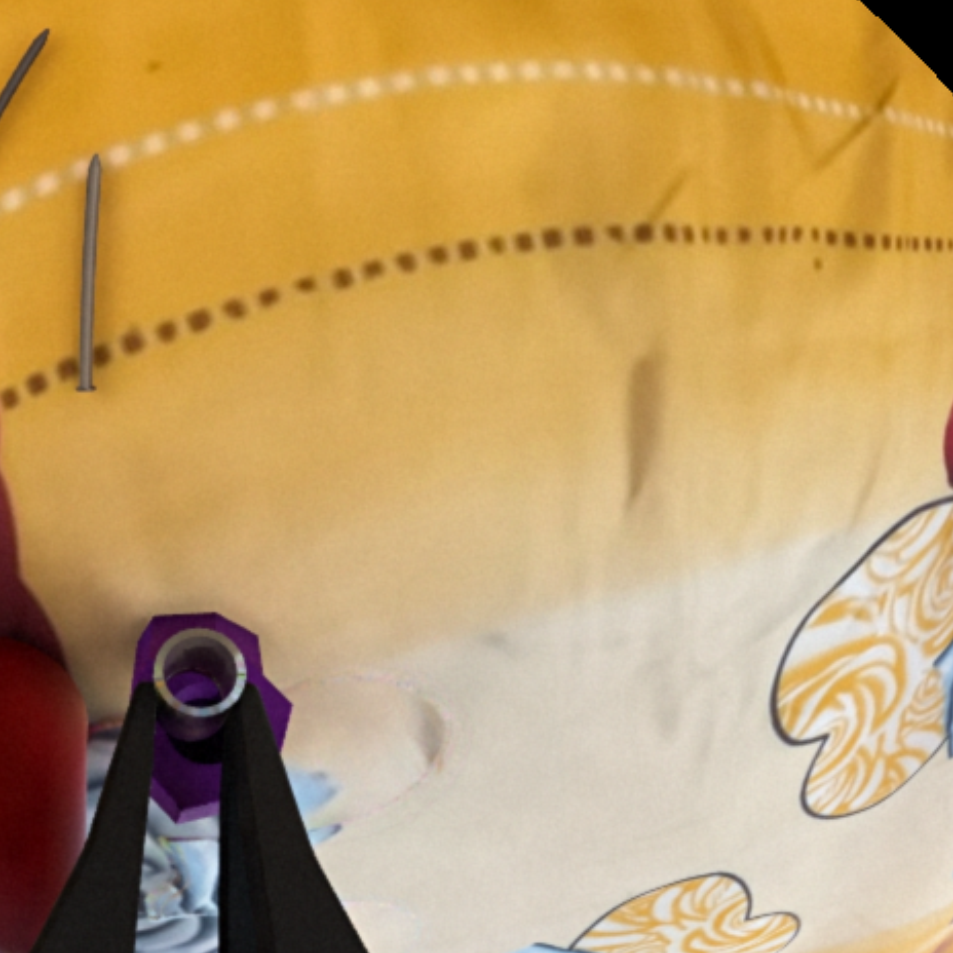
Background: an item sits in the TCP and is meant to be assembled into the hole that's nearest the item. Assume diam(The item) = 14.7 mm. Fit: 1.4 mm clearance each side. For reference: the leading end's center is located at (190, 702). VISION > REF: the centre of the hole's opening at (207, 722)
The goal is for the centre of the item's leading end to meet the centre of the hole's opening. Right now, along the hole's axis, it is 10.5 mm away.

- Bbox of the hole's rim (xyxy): [164, 682, 249, 764]
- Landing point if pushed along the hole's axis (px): (187, 718)
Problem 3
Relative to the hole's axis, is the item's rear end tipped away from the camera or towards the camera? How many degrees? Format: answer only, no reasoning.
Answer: 3° towards
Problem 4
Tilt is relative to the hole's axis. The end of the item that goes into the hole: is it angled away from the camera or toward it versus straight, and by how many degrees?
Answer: Away from the camera, 3°
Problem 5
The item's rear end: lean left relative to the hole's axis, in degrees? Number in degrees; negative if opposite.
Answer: -1
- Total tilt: 3°
